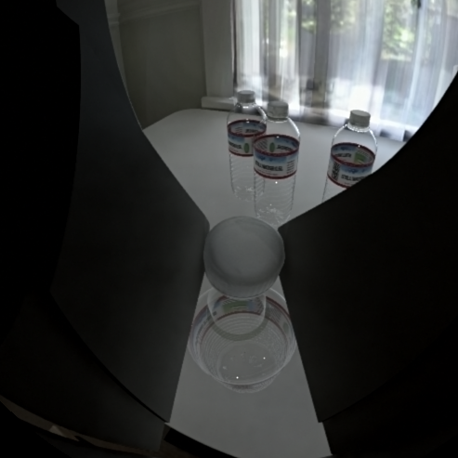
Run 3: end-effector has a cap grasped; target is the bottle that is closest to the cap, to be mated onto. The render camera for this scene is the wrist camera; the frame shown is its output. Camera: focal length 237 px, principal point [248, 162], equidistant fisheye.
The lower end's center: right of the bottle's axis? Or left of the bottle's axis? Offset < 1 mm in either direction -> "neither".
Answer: Right
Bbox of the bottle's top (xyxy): [206, 284, 270, 340]
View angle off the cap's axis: 26°
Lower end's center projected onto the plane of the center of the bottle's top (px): [244, 298]
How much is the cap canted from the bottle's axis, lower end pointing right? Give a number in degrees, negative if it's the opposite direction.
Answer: -6
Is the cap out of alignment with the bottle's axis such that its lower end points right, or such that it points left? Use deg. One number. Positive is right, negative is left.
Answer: -6
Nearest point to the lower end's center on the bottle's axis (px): [233, 280]
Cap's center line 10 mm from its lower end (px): [243, 252]
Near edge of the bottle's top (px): [241, 340]
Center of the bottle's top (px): [238, 310]
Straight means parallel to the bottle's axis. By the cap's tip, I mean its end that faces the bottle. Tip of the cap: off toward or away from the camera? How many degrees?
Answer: Away, 9°
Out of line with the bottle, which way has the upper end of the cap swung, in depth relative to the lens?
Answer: Toward the lens
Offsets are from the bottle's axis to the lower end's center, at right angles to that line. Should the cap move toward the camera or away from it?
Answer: toward
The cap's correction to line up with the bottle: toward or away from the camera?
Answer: Toward
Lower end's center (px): [241, 264]
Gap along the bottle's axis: 30 mm
